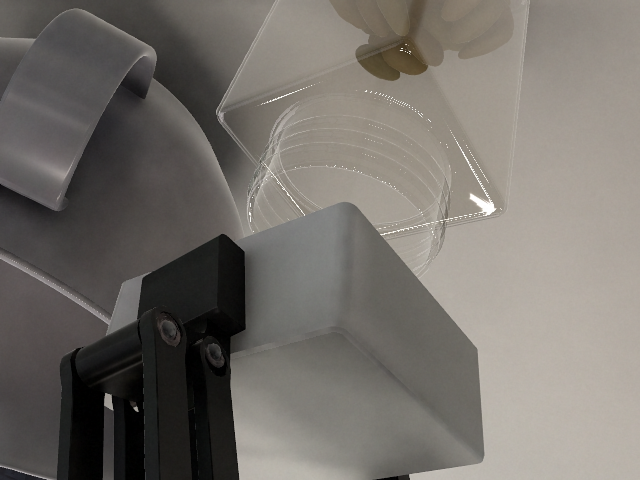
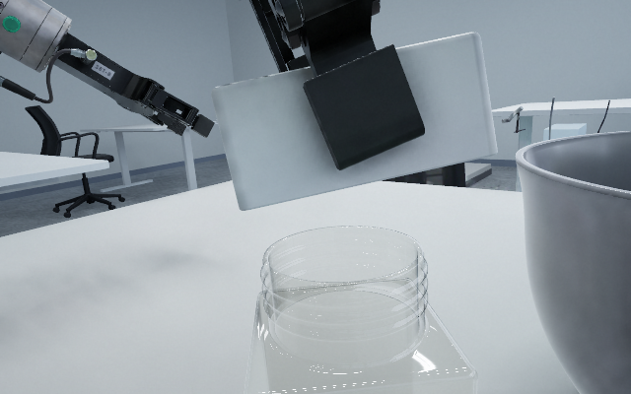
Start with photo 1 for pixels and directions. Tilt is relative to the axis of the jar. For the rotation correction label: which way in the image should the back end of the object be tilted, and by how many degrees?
Left, 9°
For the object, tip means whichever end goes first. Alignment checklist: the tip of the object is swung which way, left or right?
left
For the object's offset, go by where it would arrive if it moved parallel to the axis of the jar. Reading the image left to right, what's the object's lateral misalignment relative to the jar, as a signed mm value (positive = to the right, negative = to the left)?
-1.9 mm
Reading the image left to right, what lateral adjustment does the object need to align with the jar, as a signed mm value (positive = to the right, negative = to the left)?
+1.9 mm
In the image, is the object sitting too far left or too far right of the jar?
Left
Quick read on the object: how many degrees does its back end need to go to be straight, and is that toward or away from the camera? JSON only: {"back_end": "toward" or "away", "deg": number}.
{"back_end": "away", "deg": 2}
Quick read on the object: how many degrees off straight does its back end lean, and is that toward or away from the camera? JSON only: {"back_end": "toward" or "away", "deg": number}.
{"back_end": "toward", "deg": 2}
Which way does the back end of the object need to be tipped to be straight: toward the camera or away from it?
The back end needs to be tipped away from the camera.
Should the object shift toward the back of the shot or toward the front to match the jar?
Toward the front
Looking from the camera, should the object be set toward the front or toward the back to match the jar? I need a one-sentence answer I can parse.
It should be set toward the front.
